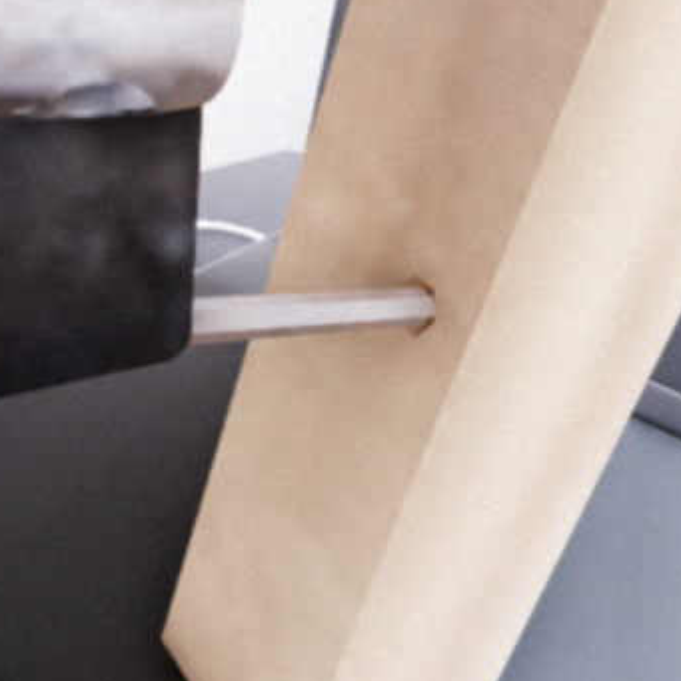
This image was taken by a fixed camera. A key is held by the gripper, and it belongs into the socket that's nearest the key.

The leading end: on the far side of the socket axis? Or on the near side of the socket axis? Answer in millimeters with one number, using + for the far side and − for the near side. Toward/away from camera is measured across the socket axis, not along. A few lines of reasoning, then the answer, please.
Leading end at [422, 306], socket at [414, 306]
Gap along the axis ≈ 2.4 mm
Pushed straight in, it lands at [436, 305]
Its miss has a component of 21.9 px to the near side
Scale that way ≈ 5.94 px/mm
Offset = 21.9 / 5.94 = 3.7 mm
Final answer: -3.7
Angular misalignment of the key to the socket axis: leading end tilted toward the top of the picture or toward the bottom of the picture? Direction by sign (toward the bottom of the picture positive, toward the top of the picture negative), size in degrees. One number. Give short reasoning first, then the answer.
Leading end at [422, 306]
20 mm back along its center line: [269, 316]
If it were straight, that would be at [280, 314]
The difference has a component of 0.7 px toward the bottom of the picture
At about 9.96 px/mm, that's 0.7 / 9.96 = 0.1 mm
Its back end leans asin(0.1 / 20) = 0° that way
Final answer: 0
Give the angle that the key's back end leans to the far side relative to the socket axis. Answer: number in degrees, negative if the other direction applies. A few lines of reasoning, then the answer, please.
If it were straight, the key would be seen about 45° from end-on
It's seen about 50° from end-on
Its back end leans 50 - 45 = 5° to the far side, so its leading end points to the near side
Final answer: 5
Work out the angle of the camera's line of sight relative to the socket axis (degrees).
45 degrees
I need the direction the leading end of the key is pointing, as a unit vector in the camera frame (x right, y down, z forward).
[0.75, -0.05, 0.66]
